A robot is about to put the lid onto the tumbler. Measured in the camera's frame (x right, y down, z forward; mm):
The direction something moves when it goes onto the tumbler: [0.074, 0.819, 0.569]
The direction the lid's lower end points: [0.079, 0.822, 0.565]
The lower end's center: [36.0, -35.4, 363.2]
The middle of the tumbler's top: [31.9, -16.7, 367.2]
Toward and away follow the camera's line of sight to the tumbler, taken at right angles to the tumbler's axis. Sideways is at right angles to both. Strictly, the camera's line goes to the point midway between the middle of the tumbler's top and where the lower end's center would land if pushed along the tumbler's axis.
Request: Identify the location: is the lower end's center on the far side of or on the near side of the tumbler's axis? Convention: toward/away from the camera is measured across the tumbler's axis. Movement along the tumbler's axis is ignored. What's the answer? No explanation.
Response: Far side
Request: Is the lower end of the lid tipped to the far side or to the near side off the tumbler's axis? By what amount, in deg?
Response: 0 degrees
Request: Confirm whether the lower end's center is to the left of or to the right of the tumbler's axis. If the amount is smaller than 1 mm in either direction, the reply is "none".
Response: Right
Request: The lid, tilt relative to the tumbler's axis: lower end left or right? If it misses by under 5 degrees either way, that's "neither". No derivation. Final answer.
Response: neither
